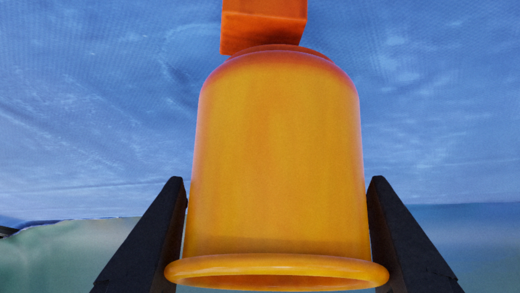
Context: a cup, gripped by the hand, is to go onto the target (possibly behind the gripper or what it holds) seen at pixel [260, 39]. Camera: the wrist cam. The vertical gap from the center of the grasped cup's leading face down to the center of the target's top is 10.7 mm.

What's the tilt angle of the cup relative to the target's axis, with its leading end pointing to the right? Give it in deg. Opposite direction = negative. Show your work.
Leading end at [279, 77]
50 mm back along its center line: [277, 233]
If it were straight, that would be at [275, 234]
The difference has a component of 1.5 px to the right
At about 3.52 px/mm, that's 1.5 / 3.52 = 0.4 mm
Its rear end leans asin(0.4 / 50) = 0° that way
=> 0

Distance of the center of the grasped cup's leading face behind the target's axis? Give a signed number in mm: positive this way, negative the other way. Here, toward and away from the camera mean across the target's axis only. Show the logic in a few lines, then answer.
Leading end at [279, 77], target at [260, 39]
Gap along the axis ≈ 10.7 mm
Pushed straight on, it lands at [280, 47]
Its miss has a component of 7.1 px away from the viewer
Scale that way ≈ 1.68 px/mm
Offset = 7.1 / 1.68 = 4.2 mm
=> 4.2

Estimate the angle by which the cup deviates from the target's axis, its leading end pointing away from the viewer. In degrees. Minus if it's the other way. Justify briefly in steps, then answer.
If it were straight, the cup would be seen about 62° from end-on
It's seen about 61° from end-on
Its rear end leans 62 - 61 = 1° toward the viewer, so its leading end points away from the viewer
=> 1

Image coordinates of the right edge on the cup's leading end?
[339, 78]

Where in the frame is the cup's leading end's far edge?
[277, 103]

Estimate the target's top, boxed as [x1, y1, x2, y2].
[218, 11, 309, 63]

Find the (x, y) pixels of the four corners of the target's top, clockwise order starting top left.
[220, 11], [309, 21], [293, 63], [218, 56]

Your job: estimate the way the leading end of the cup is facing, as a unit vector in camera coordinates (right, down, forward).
[0.02, -0.94, 0.33]

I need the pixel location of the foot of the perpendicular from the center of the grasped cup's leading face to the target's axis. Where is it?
[259, 69]
